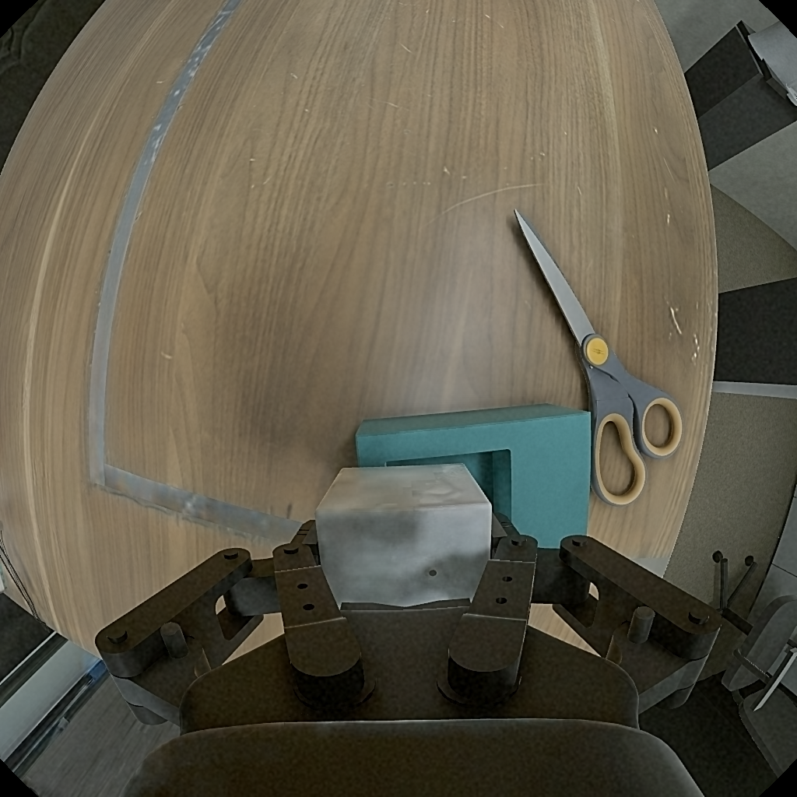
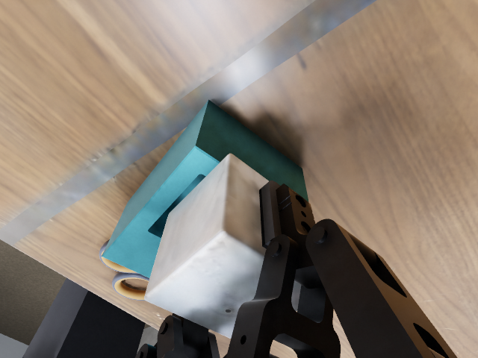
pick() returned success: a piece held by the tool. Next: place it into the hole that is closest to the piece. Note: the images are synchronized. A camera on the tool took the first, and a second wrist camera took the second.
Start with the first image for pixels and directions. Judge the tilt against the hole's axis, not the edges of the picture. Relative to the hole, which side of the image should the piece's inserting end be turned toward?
Left
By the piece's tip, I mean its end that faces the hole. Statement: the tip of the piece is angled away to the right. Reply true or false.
true
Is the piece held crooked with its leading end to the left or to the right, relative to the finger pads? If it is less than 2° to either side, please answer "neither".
neither
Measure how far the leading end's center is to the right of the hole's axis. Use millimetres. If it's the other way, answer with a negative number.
-22
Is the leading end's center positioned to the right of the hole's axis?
no
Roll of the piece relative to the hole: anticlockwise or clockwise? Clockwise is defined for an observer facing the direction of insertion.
clockwise
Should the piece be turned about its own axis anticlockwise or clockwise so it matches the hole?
anticlockwise
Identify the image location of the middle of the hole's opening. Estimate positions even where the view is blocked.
(452, 515)
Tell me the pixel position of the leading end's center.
(404, 522)
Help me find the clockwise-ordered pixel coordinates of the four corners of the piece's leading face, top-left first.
(340, 467), (464, 462), (463, 569), (350, 573)
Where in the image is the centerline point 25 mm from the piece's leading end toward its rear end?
(405, 547)
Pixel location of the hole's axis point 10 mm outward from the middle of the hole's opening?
(456, 523)
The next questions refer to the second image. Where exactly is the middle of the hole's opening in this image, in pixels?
(213, 228)
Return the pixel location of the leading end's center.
(236, 210)
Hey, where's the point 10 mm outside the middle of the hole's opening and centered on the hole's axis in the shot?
(211, 241)
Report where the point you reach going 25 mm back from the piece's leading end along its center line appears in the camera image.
(235, 245)
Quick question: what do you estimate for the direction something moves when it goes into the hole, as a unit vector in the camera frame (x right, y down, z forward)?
[0.05, -0.61, 0.79]
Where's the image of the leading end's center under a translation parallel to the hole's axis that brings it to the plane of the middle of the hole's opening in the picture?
(236, 207)
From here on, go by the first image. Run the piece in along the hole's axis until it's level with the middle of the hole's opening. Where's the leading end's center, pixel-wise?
(404, 520)
